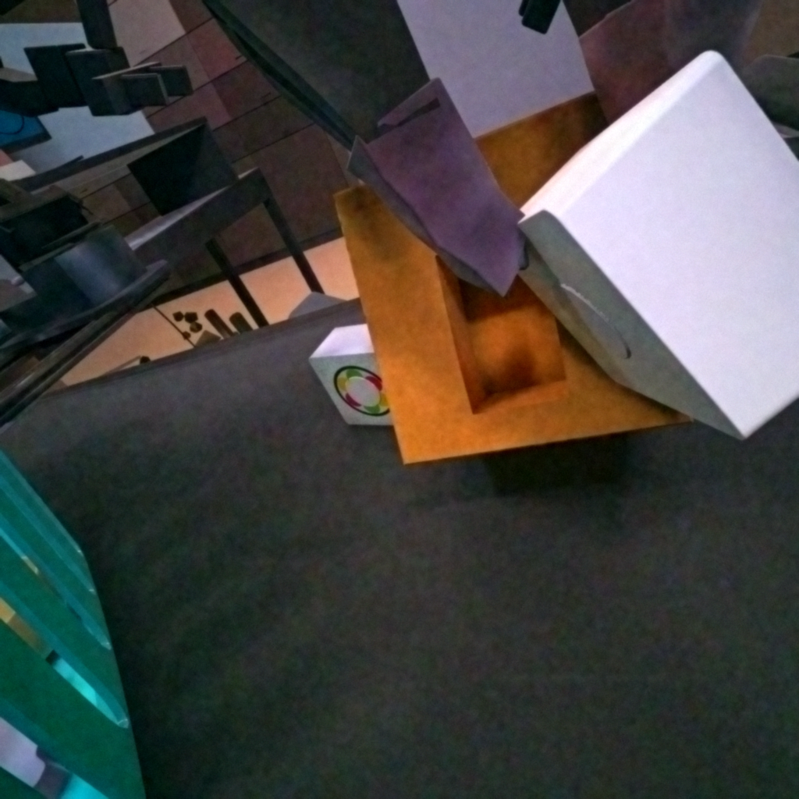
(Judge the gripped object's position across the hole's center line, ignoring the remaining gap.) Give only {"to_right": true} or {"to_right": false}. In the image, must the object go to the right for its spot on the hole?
{"to_right": false}

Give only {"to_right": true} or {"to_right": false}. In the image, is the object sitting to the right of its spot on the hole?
{"to_right": true}

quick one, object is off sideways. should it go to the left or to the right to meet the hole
to the left

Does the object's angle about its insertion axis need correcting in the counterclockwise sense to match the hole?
No.

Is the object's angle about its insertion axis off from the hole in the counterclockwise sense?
Yes.

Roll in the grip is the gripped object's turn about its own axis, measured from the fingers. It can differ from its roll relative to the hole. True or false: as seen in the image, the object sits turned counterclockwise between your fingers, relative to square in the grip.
True

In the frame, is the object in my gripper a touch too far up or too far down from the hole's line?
up

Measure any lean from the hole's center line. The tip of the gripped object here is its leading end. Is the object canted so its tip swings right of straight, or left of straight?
Left

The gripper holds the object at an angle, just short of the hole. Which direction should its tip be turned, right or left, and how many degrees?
Right, 17 degrees
